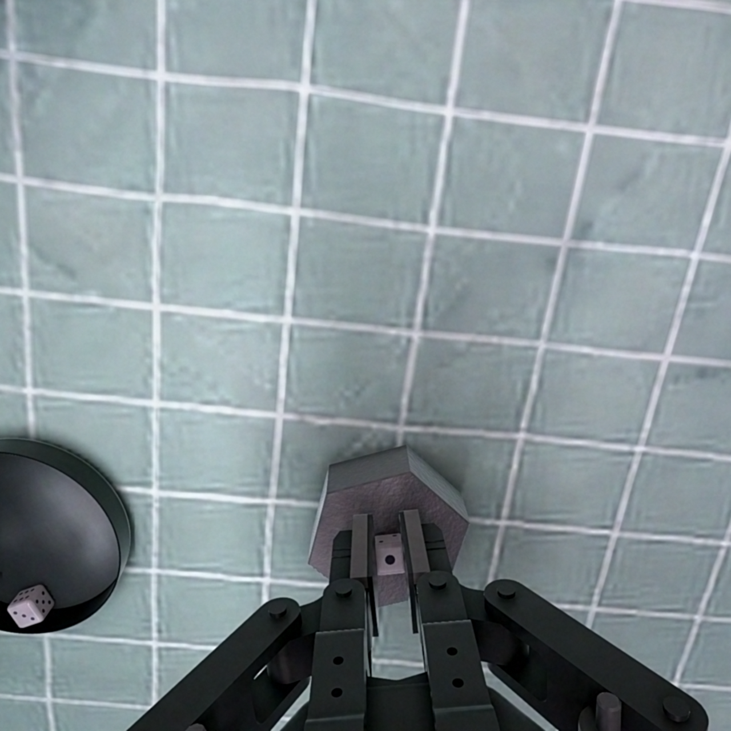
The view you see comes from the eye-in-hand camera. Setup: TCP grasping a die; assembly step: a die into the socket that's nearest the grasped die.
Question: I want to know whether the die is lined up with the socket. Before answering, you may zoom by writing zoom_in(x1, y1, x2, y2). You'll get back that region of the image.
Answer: zoom_in(340, 500, 440, 600)
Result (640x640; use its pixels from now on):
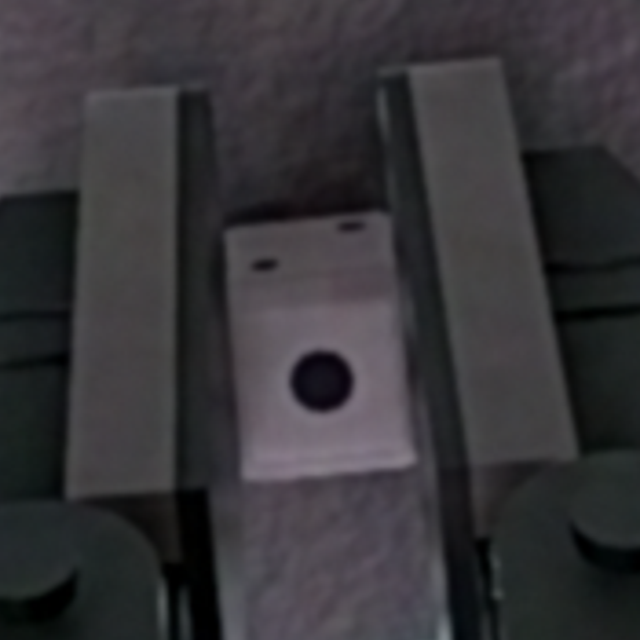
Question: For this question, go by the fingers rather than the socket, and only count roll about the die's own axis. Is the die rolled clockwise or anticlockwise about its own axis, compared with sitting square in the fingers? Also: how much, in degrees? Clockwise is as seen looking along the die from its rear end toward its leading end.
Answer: 1 degree anticlockwise
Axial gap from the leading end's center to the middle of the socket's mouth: 2.1 mm
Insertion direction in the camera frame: [-0.01, -0.32, 0.95]
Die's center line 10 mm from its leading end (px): [321, 371]
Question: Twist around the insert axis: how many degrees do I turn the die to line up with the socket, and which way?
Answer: 10°, counterclockwise
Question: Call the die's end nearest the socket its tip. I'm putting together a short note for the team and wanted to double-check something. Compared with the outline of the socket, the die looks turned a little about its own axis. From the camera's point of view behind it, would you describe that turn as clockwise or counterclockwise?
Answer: Clockwise
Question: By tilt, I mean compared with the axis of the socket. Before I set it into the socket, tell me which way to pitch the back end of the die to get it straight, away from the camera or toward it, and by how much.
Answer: Away from the camera by 16°
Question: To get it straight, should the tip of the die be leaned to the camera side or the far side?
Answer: Lean it 16° to the camera side.
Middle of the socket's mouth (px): [309, 284]
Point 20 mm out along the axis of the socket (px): [325, 508]
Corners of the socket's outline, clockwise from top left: [179, 223], [383, 172], [437, 344], [236, 393]
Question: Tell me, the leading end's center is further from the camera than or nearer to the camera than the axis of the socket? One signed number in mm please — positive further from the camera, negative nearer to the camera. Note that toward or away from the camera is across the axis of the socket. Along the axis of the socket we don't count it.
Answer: 0.2
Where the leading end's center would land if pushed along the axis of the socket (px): [315, 286]
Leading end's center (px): [316, 308]
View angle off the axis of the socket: 36 degrees
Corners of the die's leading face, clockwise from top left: [209, 222], [403, 202], [424, 394], [230, 414]
